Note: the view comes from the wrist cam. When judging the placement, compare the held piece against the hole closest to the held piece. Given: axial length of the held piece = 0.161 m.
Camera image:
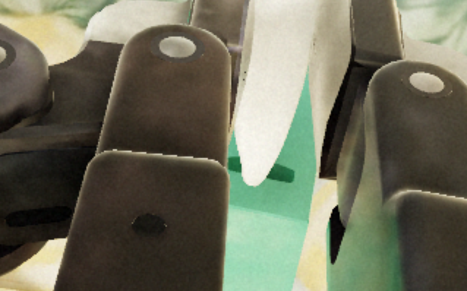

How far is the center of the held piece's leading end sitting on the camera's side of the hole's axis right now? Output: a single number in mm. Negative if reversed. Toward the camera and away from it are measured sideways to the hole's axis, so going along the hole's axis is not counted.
+12.7
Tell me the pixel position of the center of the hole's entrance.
(260, 168)
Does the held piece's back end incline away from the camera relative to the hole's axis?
yes
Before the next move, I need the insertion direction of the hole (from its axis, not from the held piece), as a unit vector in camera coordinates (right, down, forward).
[-0.15, 0.77, 0.62]
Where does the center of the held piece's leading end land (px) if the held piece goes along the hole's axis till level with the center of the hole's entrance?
(247, 209)
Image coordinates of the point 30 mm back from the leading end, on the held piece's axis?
(276, 38)
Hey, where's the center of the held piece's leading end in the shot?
(252, 181)
